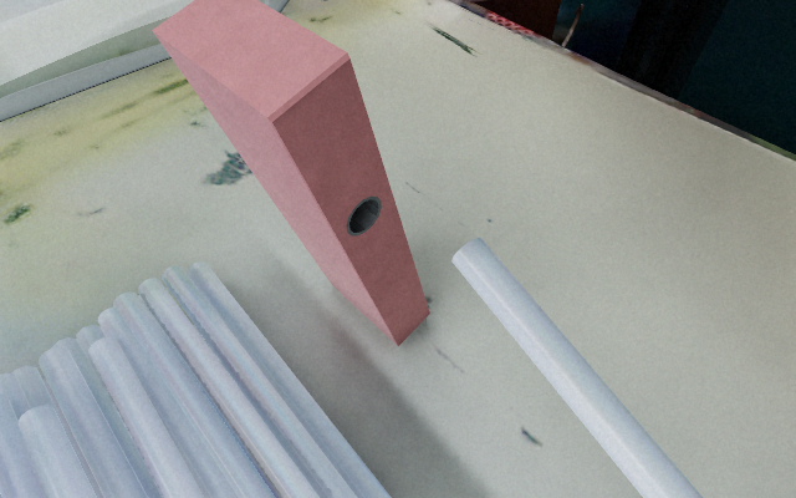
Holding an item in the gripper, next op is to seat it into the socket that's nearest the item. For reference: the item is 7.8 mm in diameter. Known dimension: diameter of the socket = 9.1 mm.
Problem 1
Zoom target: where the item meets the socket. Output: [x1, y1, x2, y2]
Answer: [290, 80, 620, 410]
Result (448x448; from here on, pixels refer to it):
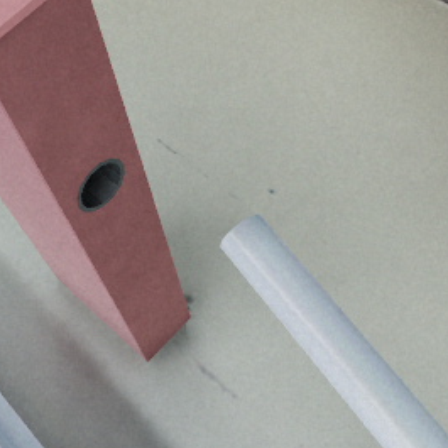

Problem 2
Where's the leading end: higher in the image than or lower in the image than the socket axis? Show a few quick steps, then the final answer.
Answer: Leading end at (239, 230), socket at (101, 185)
Gap along the axis ≈ 24.7 mm
Pushed straight in, it lands at (127, 147)
Its miss has a component of 45.8 px up in the image
Scale that way ≈ 5.93 px/mm
Offset = 45.8 / 5.93 = 7.7 mm
=> higher

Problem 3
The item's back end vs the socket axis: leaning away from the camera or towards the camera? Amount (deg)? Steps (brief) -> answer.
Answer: If it were straight, the item would be seen about 70° from end-on
It's seen about 76° from end-on
Its back end leans 76 - 70 = 6° away from the camera, so its leading end points towards the camera
=> 6° away

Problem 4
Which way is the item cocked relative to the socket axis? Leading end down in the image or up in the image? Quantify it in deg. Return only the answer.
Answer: 13° up
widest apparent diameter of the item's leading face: 51 px
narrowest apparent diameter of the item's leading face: 12 px
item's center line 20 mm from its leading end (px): (327, 336)
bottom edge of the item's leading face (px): (219, 246)
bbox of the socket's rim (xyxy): [81, 163, 120, 207]
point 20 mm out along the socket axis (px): (187, 253)
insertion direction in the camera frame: [-0.70, -0.56, 0.44]
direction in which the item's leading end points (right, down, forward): [-0.58, -0.75, 0.32]
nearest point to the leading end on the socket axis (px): (209, 271)
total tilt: 15°
